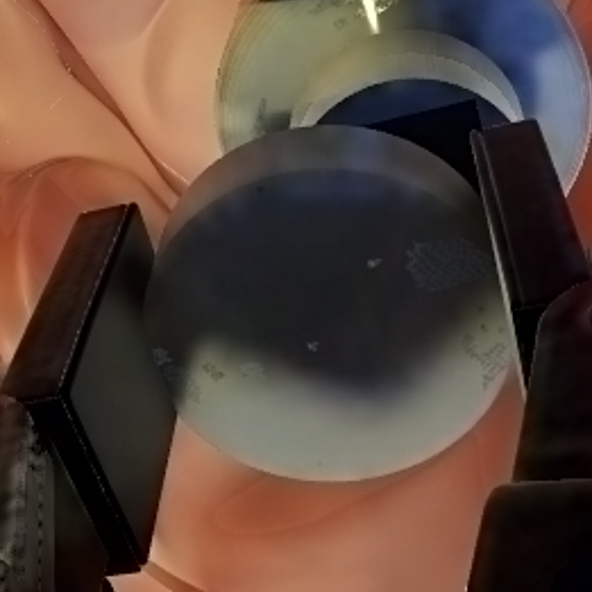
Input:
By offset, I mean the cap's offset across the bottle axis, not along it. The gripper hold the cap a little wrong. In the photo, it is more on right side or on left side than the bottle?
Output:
Left side

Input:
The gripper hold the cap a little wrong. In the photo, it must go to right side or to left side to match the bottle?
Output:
Right side

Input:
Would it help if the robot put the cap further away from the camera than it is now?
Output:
No
